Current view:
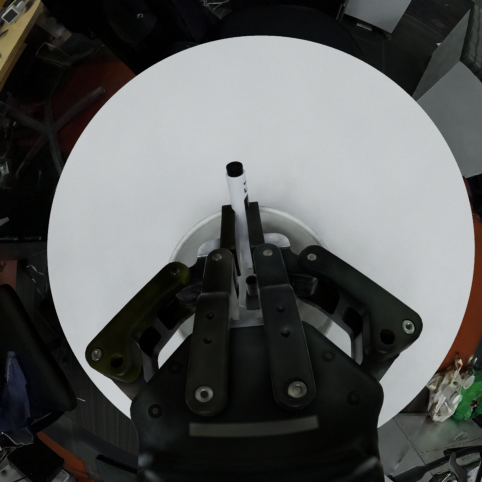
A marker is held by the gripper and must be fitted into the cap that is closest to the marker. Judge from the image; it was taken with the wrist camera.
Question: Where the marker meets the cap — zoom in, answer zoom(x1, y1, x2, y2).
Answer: zoom(210, 220, 310, 320)
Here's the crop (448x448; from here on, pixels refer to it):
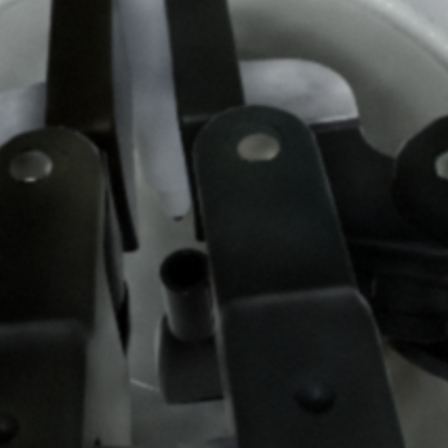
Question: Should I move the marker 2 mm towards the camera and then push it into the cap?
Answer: Not yet. That move goes the wrong way. Swing the marker's rear end 4° away from the camera, pivoting on its leading end. Shift the marker 2 mm away from the camera. Then guide it straight in.
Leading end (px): (178, 220)
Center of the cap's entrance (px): (186, 270)
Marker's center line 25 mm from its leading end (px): (165, 131)
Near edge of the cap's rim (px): (189, 286)
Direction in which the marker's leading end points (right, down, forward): [0.11, 0.64, 0.76]
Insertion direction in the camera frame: [0.12, 0.68, 0.72]
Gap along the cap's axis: 18 mm
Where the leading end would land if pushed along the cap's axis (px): (187, 277)
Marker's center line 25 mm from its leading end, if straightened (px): (163, 123)
